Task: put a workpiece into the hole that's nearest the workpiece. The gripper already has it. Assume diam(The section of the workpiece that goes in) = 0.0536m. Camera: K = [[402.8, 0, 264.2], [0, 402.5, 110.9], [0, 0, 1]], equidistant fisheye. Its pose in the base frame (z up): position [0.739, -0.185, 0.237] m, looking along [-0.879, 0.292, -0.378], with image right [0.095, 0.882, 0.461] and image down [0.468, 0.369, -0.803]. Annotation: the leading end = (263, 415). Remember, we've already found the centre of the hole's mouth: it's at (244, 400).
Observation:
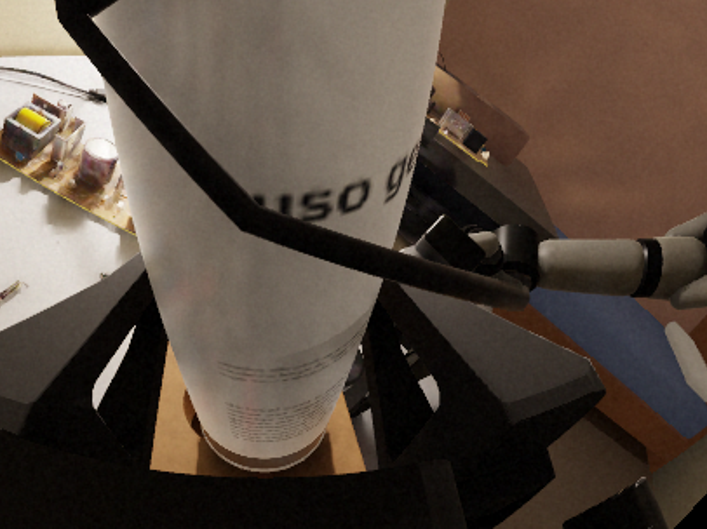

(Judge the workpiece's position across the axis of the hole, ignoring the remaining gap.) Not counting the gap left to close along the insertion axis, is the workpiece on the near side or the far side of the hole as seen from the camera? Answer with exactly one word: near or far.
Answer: near
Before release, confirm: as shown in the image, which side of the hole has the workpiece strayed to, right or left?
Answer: Right
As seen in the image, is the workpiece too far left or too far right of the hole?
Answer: Too far right
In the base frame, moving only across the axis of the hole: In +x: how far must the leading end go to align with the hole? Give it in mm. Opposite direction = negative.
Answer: -11
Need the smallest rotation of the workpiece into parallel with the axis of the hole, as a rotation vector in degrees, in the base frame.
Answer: [-2, -8, -4]
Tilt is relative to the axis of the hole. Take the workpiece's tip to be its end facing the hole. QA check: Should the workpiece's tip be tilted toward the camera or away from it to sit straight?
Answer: The tip should be tilted 9° toward the camera.
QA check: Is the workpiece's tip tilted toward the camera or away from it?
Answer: The tip is tilted 9° away from the camera.
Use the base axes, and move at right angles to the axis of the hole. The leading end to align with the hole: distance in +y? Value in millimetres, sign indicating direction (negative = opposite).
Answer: -6
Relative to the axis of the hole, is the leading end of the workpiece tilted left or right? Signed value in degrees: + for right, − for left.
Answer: 1
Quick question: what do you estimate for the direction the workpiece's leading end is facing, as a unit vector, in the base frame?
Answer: [0.01, 0.46, -0.89]
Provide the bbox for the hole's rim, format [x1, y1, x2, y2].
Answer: [183, 355, 306, 452]
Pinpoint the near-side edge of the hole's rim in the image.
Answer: (242, 452)
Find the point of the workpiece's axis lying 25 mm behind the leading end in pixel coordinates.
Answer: (264, 395)
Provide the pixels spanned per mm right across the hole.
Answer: 2.2
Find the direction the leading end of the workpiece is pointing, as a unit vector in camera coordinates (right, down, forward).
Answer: [-0.01, 0.89, 0.46]
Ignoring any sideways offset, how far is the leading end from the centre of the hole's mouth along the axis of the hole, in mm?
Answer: 4 mm
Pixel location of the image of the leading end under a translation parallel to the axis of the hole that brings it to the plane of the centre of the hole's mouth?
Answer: (263, 420)
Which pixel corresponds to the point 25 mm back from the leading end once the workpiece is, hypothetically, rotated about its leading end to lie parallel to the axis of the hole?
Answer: (265, 387)
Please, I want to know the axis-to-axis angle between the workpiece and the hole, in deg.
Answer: 9
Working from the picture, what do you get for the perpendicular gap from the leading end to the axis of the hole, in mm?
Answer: 13
